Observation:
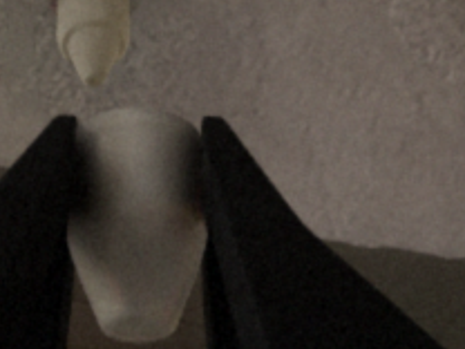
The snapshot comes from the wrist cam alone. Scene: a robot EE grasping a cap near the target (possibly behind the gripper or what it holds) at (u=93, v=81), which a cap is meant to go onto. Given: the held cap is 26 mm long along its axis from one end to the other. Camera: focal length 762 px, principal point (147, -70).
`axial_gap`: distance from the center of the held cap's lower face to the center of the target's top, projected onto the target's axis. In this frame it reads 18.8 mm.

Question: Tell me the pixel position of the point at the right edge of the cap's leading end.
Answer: (201, 144)
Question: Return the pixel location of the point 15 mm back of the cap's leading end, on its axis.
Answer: (137, 244)
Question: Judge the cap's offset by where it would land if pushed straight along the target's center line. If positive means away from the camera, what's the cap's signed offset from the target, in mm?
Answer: -4.2 mm
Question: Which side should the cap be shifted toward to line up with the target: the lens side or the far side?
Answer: the far side
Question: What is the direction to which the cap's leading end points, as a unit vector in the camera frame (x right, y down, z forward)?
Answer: [-0.03, -0.67, 0.74]
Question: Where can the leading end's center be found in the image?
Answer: (135, 144)
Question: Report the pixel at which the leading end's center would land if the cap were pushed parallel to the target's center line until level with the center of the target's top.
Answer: (133, 61)
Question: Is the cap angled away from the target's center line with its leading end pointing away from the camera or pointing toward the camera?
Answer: toward
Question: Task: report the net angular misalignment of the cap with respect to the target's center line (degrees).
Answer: 13°
